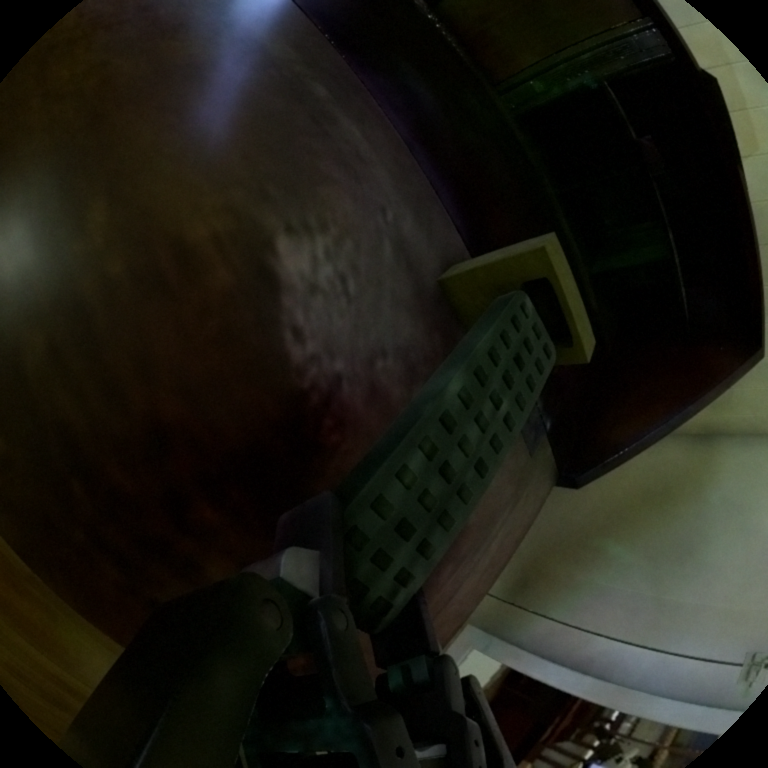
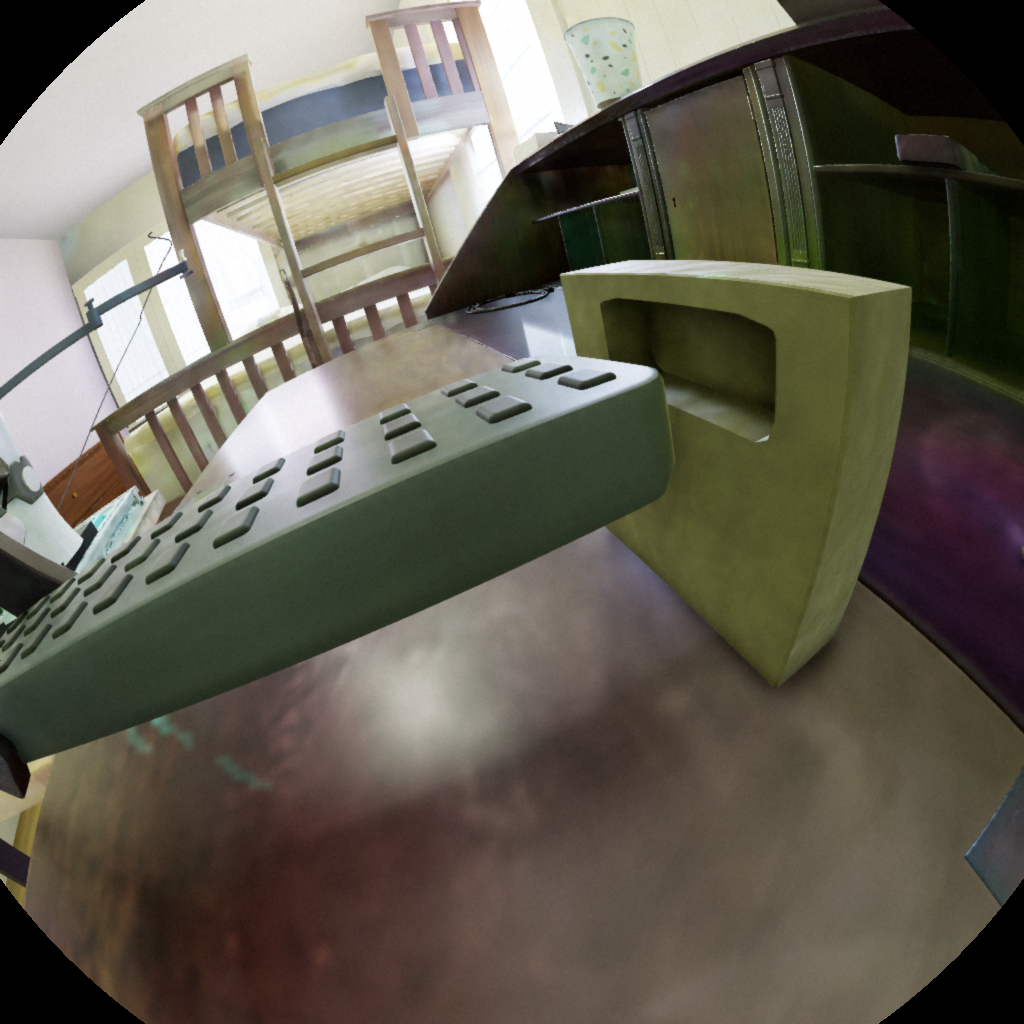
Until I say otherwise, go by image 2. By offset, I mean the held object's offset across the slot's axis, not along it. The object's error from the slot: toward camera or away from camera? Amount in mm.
Away from camera, 5.8 mm.
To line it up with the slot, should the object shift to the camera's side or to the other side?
the camera's side
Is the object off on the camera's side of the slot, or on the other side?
the other side
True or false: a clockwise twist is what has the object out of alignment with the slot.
False
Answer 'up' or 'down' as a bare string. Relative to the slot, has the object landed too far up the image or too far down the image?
down
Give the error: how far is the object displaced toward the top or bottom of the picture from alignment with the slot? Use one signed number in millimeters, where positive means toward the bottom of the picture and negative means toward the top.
+3.9 mm
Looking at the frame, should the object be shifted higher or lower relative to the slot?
Higher
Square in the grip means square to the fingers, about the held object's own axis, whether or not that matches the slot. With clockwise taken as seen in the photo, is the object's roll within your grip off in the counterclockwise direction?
Yes
